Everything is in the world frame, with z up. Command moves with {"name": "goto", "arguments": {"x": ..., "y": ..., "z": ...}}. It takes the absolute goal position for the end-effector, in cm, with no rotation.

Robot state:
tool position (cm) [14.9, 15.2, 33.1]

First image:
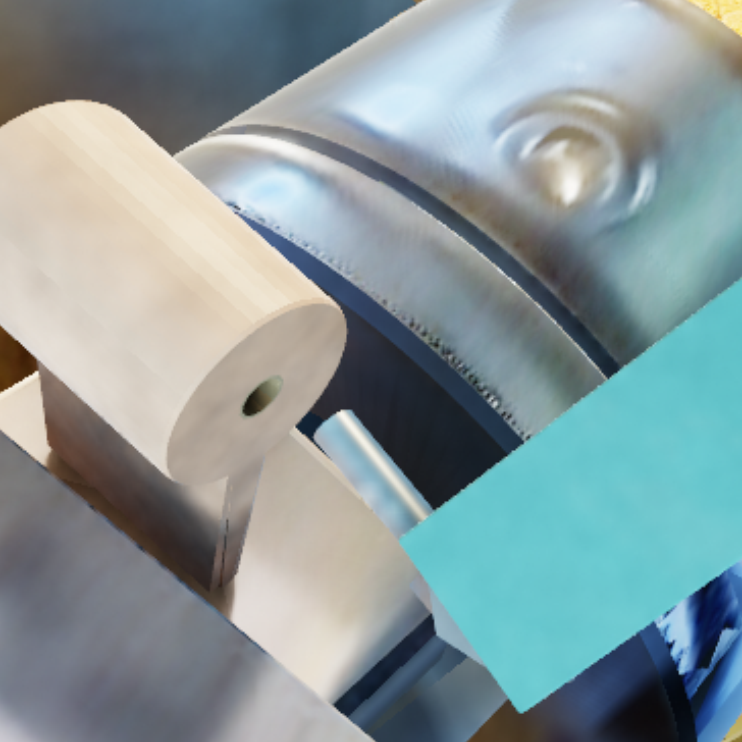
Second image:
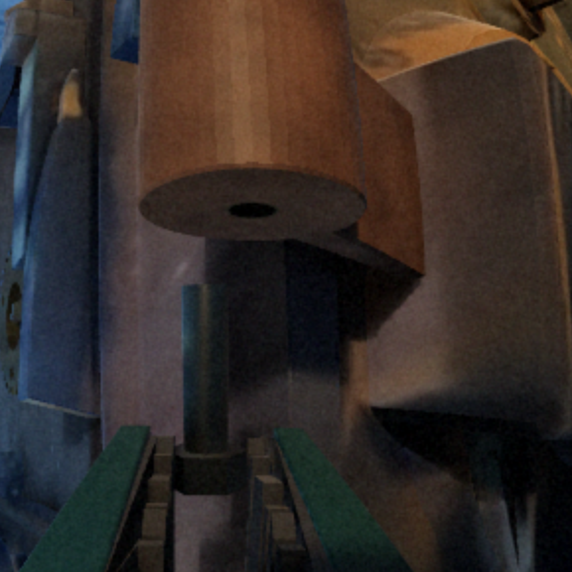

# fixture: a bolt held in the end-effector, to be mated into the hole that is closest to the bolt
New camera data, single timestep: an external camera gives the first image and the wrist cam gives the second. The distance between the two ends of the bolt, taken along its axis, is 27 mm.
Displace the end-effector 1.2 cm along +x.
{"name": "goto", "arguments": {"x": 16.1, "y": 15.2, "z": 33.1}}
